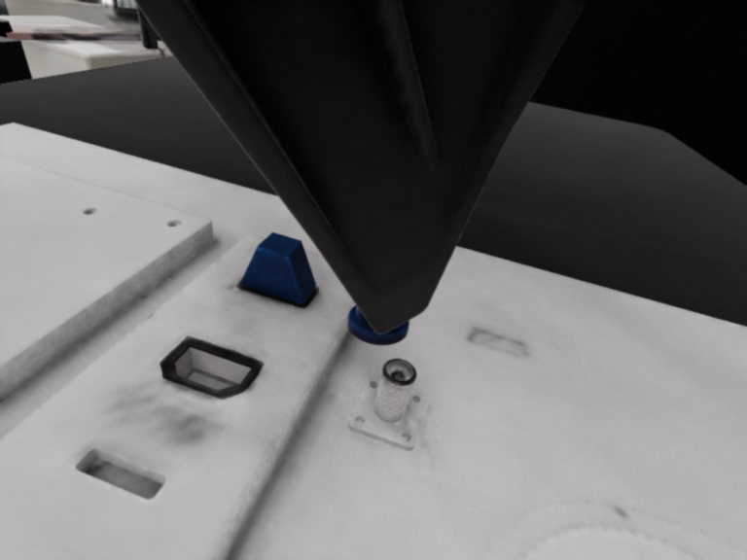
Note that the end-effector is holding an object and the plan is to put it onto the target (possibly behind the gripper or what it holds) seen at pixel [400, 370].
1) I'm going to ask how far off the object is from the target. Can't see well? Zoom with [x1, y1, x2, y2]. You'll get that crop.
[290, 250, 450, 410]
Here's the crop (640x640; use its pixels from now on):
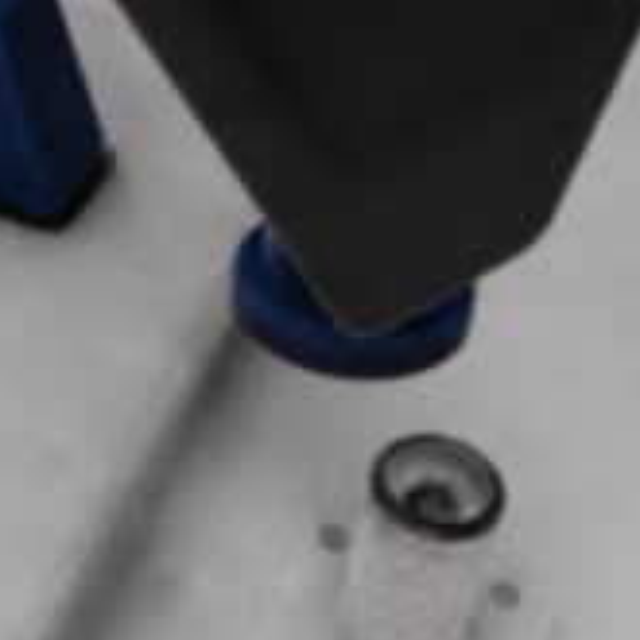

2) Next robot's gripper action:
Tilt the object's upper end 3 degrees to the right and 8 degrees nearer to the camera, pivoting on its lower end. Move the object 0.8 cm to the right and 0.3 cm nearer to the camera. Then slide it straight on.

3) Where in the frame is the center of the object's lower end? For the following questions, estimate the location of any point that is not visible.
[349, 311]

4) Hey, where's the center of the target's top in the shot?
[439, 481]

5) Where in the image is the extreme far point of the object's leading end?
[369, 250]

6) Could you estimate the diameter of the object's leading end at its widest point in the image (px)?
243 px

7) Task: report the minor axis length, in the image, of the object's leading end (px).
135 px

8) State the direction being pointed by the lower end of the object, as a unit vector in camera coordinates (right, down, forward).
[-0.12, 0.88, 0.46]

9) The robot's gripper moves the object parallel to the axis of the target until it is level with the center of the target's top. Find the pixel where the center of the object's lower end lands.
[327, 417]

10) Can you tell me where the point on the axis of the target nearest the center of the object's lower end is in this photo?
[468, 375]
